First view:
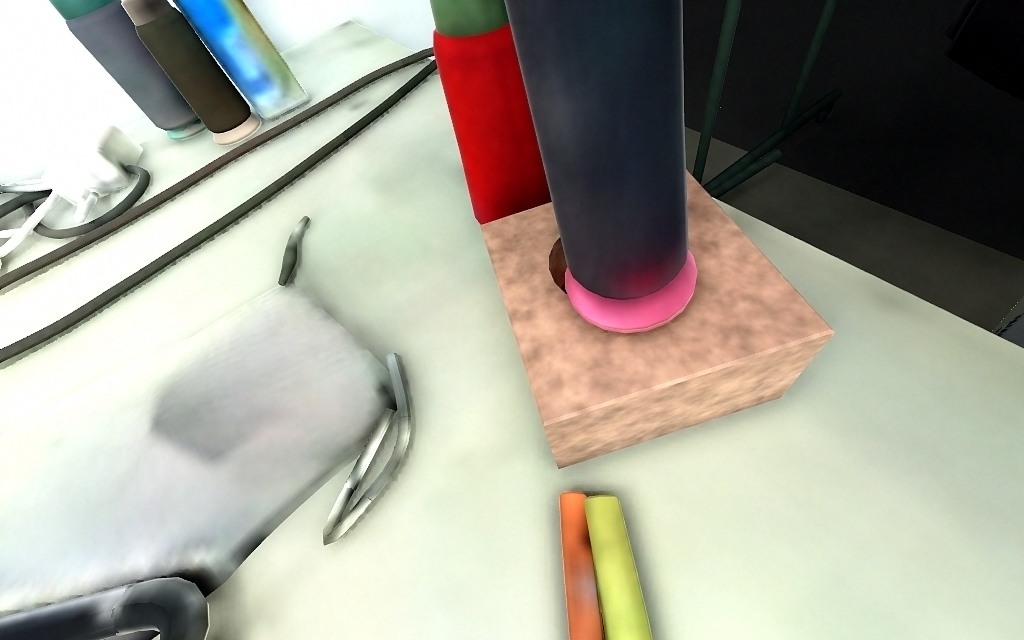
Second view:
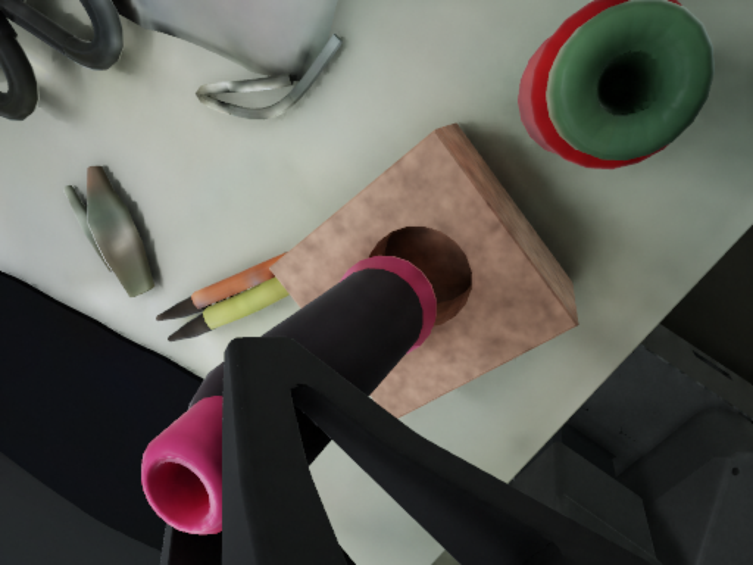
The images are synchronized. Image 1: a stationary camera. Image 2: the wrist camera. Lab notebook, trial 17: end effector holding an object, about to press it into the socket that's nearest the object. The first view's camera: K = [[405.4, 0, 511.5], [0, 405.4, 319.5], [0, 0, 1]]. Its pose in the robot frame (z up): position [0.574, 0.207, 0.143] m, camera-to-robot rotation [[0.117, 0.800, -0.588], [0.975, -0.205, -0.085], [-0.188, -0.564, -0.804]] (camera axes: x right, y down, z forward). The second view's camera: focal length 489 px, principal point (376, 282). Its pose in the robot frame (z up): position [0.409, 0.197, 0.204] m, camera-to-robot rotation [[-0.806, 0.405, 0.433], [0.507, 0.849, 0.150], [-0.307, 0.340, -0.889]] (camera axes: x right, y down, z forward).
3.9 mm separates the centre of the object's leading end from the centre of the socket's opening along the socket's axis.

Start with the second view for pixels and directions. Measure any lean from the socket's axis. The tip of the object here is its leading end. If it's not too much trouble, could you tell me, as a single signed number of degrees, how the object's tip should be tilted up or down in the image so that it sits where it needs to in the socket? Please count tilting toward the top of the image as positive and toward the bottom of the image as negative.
+6°
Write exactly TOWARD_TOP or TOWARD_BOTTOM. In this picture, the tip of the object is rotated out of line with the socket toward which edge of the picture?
TOWARD_BOTTOM
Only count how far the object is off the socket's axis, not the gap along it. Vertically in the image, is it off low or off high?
Low
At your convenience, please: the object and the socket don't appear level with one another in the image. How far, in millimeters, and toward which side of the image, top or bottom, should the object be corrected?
Toward the top, 10.7 mm
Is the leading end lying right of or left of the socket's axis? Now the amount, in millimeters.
Left, 10.8 mm
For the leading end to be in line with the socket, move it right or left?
Right
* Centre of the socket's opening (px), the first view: (606, 258)
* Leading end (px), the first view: (628, 280)
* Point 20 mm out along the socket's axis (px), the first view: (606, 214)
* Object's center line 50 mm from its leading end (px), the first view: (613, 139)
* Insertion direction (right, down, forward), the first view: [0.19, 0.56, 0.80]
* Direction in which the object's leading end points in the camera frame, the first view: [0.29, 0.56, 0.78]
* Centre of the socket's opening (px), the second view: (417, 278)
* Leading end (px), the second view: (386, 305)
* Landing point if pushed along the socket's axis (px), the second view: (389, 301)
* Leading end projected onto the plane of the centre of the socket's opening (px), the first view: (627, 288)
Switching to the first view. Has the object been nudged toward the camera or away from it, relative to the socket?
Toward it
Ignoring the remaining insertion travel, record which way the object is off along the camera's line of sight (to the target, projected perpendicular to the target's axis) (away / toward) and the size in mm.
Toward, 13.3 mm
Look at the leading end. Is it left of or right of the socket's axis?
Right
